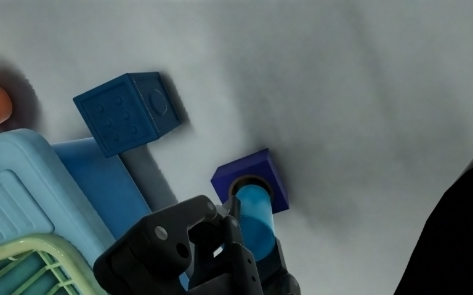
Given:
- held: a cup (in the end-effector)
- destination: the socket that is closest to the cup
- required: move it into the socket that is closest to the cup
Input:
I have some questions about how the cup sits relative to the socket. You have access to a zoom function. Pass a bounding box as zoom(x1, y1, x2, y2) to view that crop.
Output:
zoom(200, 160, 310, 270)
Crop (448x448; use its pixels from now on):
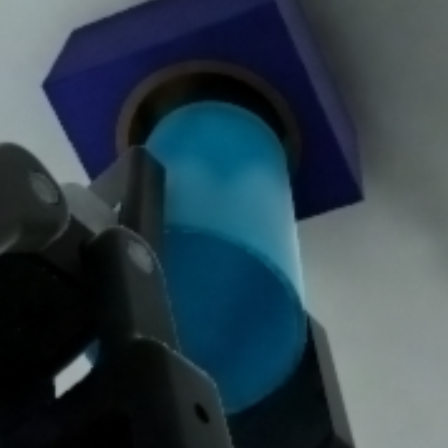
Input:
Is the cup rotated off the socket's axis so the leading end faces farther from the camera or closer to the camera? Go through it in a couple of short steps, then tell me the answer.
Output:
Leading end at (215, 161)
50 mm back along its center line: (188, 312)
If it were straight, that would be at (192, 305)
The difference has a component of 8.0 px farther from the camera
At about 4.83 px/mm, that's 8.0 / 4.83 = 1.7 mm
Its back end leans asin(1.7 / 50) = 2° that way, so its leading end points closer to the camera
Answer: closer
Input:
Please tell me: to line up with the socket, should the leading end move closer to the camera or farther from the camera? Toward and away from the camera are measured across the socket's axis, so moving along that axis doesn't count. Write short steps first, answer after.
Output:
Leading end at (215, 161), socket at (207, 144)
Gap along the axis ≈ 0.8 mm
Pushed straight in, it lands at (215, 159)
Its miss has a component of 13.1 px farther from the camera
Scale that way ≈ 4.03 px/mm
Offset = 13.1 / 4.03 = 3.3 mm
Answer: closer
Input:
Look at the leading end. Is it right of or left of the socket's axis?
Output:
right
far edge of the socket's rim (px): (195, 212)
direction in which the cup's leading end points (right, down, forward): [0.15, -0.33, 0.93]
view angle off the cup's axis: 32°
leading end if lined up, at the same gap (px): (206, 146)
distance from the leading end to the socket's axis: 4.0 mm
